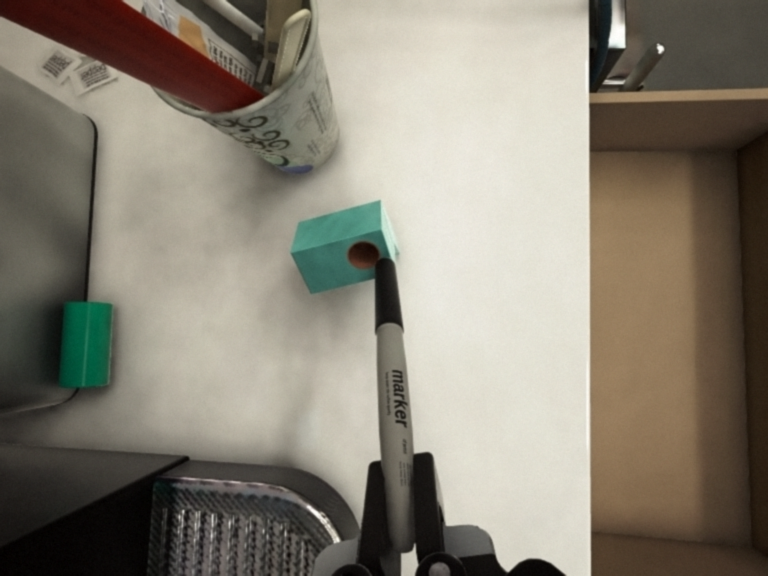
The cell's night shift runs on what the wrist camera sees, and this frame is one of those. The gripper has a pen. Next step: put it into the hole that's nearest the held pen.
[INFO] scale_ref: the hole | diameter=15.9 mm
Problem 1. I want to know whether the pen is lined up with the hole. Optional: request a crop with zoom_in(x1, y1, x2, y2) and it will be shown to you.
zoom_in(350, 210, 460, 320)
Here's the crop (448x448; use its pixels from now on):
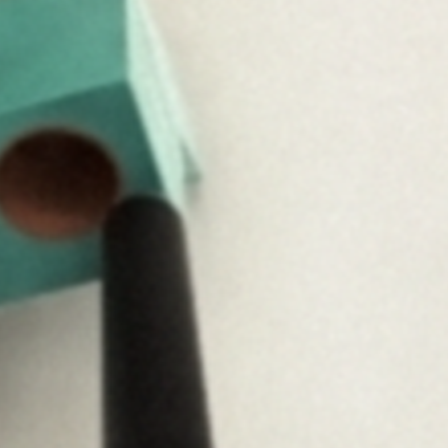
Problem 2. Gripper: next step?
Move the pen 11.1 mm left and 4.2 mm to the near side. Then guide it straight in.
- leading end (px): (142,218)
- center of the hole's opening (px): (55,184)
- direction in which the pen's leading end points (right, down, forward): [-0.04, -0.62, 0.79]
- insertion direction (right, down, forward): [-0.02, -0.61, 0.80]
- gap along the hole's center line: 1.5 mm
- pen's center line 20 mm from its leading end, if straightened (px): (146,311)
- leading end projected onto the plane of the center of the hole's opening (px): (142,211)
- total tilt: 1°
